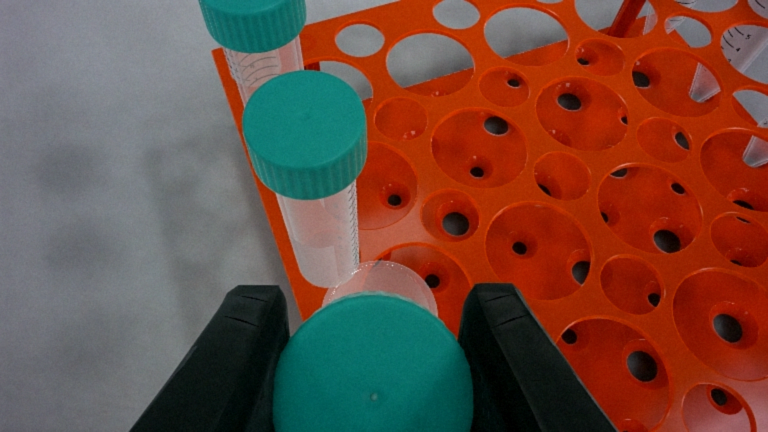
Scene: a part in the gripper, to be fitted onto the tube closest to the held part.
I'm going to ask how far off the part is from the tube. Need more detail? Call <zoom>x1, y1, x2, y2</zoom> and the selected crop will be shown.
<zoom>220, 182, 470, 432</zoom>
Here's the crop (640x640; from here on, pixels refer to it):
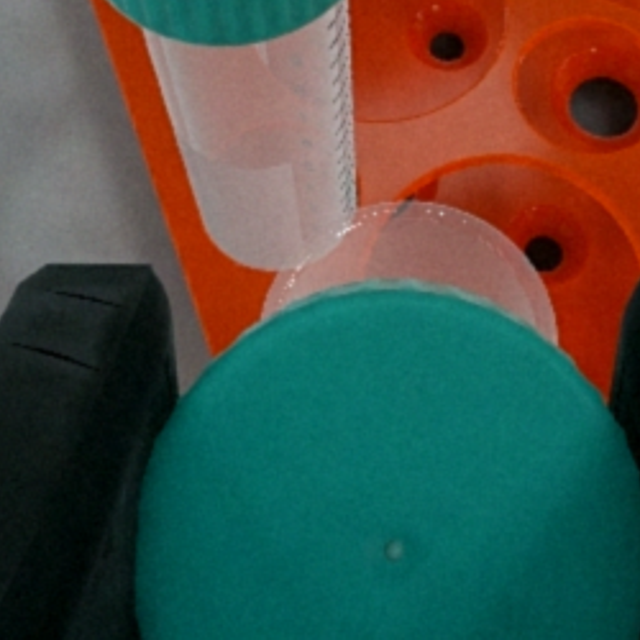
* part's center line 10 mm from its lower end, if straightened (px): [394, 460]
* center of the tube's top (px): [408, 339]
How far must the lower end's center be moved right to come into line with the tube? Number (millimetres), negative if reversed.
1
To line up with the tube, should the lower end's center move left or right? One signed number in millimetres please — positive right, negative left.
1
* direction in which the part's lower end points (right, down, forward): [-0.01, 0.12, 0.99]
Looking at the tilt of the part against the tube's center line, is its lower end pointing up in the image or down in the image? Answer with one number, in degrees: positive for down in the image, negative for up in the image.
-21
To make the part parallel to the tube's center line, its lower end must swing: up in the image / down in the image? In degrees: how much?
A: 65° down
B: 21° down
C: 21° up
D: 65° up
B
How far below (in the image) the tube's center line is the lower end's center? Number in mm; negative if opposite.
11
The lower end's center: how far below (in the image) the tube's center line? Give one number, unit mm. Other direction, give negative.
11
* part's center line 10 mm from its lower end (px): [391, 553]
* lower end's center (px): [393, 508]
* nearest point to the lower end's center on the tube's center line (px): [410, 293]
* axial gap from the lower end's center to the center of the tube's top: 8 mm
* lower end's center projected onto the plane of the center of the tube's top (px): [392, 537]
